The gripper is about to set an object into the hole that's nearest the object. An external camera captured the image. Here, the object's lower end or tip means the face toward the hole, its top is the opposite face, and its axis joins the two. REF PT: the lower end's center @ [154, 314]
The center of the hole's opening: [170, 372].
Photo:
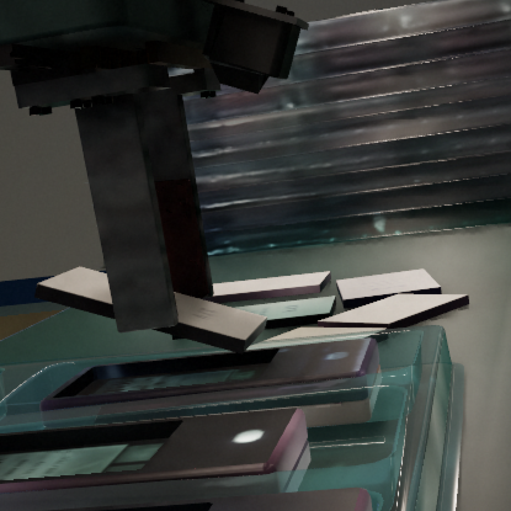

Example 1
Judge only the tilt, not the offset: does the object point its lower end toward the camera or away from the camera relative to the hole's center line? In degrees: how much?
5° away

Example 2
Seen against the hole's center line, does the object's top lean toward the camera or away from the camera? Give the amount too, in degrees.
5° toward

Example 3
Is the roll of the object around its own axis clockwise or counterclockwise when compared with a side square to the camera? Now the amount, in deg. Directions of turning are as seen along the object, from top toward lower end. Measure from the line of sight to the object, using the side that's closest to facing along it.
12° clockwise

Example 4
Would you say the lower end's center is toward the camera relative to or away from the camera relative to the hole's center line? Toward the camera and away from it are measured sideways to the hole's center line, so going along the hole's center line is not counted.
Toward

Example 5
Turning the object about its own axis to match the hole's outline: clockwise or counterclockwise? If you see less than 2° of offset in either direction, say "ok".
ok

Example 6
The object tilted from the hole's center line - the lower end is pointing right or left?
Left

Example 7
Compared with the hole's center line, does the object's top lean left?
No

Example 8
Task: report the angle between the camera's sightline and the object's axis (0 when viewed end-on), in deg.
77

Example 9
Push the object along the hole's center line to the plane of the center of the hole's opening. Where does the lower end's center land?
[164, 379]
